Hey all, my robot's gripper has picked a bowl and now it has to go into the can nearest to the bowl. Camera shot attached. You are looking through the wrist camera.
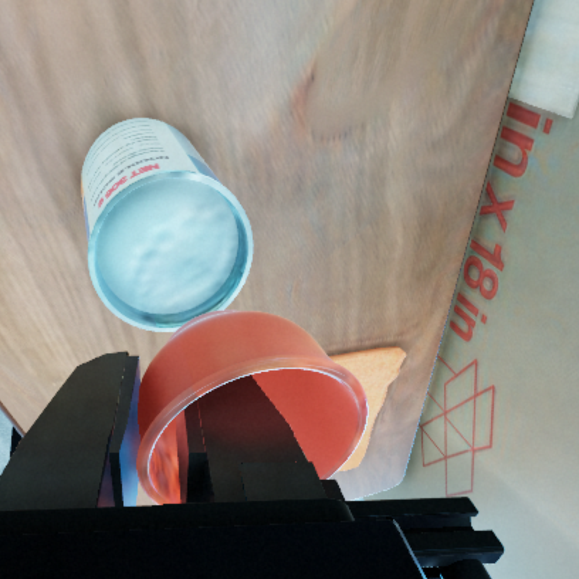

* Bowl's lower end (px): (215, 357)
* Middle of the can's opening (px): (173, 262)
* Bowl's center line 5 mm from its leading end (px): (220, 370)
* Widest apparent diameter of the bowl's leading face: 117 px
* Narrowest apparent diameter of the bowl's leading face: 88 px
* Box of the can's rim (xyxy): [94, 178, 247, 328]
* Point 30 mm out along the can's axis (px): (190, 303)
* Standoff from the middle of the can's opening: 74.9 mm
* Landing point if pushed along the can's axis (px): (163, 231)
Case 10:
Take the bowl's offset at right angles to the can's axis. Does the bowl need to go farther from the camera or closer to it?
Farther from the camera, by 12.9 mm.
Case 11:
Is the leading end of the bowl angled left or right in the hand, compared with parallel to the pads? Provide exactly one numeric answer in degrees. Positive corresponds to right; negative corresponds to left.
-9
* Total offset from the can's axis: 13.0 mm
